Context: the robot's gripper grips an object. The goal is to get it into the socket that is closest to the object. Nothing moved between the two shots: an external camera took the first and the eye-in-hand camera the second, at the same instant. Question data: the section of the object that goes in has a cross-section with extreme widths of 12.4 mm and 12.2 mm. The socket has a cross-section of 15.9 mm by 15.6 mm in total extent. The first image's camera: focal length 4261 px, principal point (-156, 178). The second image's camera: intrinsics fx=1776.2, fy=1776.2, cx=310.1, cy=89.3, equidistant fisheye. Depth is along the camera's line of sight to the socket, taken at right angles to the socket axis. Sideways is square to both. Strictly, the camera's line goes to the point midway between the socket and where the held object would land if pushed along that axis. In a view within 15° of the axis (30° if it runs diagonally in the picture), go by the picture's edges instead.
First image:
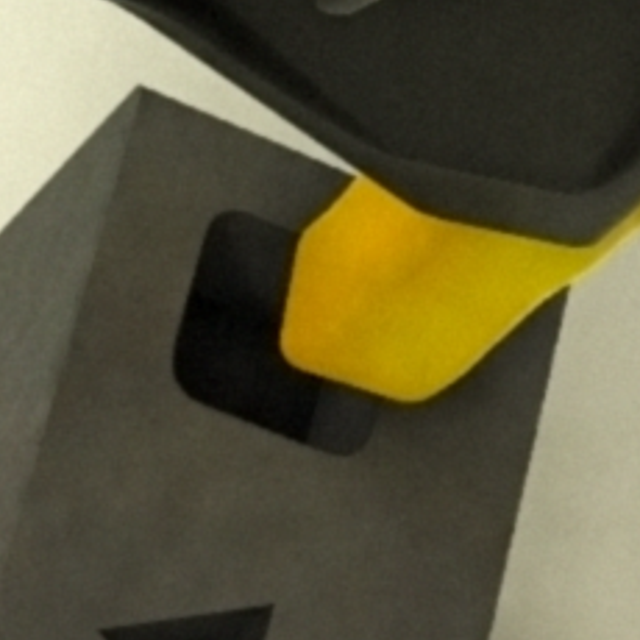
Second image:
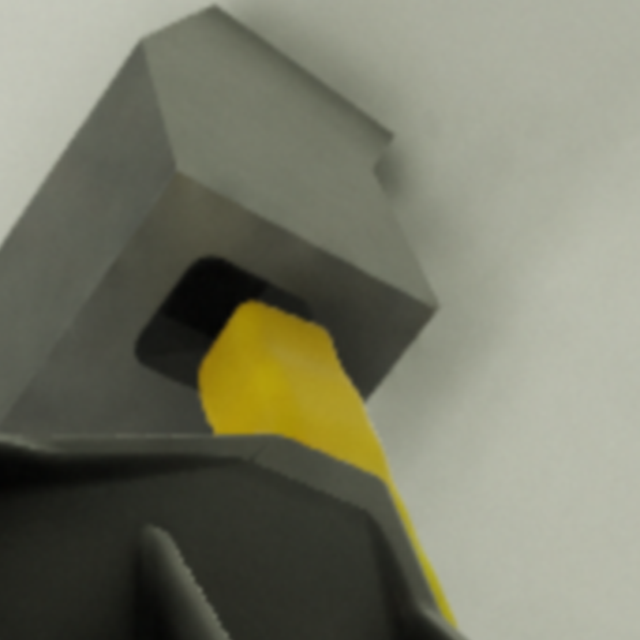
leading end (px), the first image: (349, 324)
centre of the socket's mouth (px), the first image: (289, 333)
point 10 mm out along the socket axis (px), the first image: (346, 284)
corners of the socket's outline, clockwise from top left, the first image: (214, 197), (412, 280), (365, 471), (161, 387)
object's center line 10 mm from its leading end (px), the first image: (411, 275)
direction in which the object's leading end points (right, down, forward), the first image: [-0.32, 0.37, 0.87]
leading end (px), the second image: (260, 344)
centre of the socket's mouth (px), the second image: (223, 332)
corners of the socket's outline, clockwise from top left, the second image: (202, 247), (322, 309), (243, 413), (123, 356)
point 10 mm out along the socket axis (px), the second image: (237, 383)
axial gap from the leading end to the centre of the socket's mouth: 2 mm
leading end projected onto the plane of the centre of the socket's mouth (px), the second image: (258, 335)
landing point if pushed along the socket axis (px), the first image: (339, 333)
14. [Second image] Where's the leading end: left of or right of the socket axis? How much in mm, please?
4 mm right
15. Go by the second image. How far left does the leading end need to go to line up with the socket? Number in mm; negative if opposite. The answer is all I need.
4
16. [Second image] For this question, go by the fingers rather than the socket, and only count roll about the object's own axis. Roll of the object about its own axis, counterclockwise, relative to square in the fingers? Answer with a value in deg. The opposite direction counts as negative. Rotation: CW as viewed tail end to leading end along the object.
-1.6
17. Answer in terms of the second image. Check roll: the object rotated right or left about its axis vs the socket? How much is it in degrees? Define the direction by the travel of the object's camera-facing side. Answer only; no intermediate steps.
5.1 degrees left
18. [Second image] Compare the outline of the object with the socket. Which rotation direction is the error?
Counterclockwise
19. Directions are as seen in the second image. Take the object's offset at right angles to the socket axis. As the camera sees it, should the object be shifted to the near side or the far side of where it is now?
the near side
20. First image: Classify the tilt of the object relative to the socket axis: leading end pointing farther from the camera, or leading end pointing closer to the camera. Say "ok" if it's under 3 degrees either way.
ok
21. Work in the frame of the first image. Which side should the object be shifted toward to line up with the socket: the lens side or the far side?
the lens side
